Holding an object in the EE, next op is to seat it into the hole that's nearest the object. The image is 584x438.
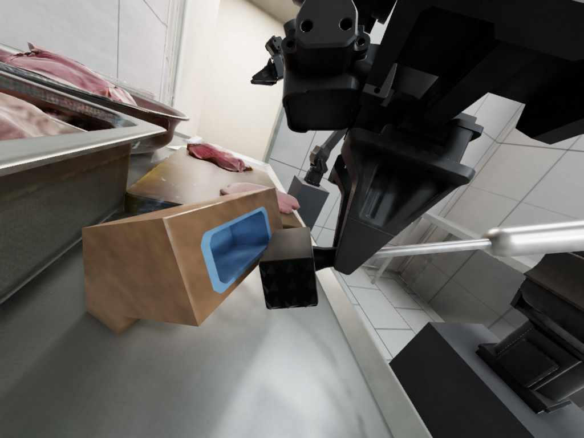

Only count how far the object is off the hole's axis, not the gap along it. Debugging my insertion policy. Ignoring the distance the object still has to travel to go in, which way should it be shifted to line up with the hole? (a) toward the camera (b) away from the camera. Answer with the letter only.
a
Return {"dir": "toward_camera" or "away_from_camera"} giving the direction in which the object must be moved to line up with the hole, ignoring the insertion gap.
{"dir": "toward_camera"}
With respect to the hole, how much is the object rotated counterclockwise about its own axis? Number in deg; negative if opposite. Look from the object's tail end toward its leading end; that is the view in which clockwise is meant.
0
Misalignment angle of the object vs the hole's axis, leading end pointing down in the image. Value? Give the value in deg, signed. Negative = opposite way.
+3
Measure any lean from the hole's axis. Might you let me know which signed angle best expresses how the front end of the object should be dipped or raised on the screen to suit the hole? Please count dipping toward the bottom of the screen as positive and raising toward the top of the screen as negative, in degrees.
-3°
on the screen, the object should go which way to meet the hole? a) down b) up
b
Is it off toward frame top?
No
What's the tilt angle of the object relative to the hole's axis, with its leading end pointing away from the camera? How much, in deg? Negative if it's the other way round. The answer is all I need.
-15
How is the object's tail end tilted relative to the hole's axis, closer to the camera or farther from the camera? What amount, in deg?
Farther, 15°
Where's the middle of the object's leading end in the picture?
(270, 262)
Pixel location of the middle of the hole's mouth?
(246, 240)
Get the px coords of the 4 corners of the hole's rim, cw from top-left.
(207, 236), (263, 209), (270, 243), (221, 288)
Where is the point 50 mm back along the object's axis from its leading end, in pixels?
(343, 255)
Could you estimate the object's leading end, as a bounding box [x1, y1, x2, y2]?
[256, 229, 278, 311]
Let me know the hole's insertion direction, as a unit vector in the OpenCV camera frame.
[-0.94, 0.09, 0.34]
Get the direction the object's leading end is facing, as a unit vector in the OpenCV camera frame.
[-0.99, 0.11, 0.08]
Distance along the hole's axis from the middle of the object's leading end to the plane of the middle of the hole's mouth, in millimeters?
16.8 mm
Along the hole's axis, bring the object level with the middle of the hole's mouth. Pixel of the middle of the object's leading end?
(249, 262)
